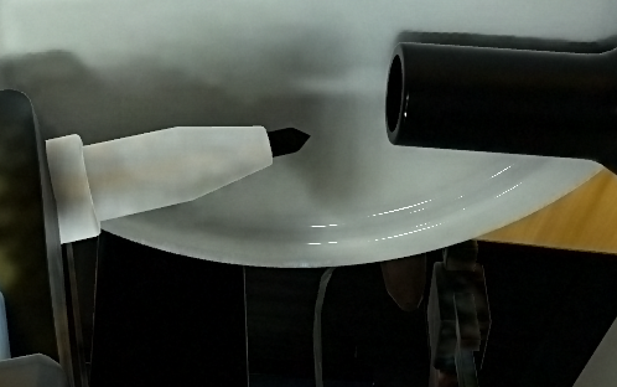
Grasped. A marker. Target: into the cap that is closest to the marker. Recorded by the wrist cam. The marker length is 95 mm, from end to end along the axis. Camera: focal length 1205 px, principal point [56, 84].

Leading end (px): [310, 135]
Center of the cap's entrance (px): [394, 93]
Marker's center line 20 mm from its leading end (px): [100, 181]
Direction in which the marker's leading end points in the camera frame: [0.97, -0.22, -0.06]
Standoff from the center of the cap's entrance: 8.0 mm
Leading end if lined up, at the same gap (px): [309, 87]
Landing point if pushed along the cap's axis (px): [398, 141]
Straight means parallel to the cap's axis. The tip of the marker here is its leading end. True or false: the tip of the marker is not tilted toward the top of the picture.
False
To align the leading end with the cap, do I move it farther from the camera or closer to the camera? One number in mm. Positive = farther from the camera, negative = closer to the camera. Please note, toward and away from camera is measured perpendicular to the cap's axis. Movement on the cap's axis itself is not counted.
+3.4
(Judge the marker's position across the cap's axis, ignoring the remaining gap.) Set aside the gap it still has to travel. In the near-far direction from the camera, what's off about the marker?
It's too near the camera.
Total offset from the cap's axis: 5.6 mm
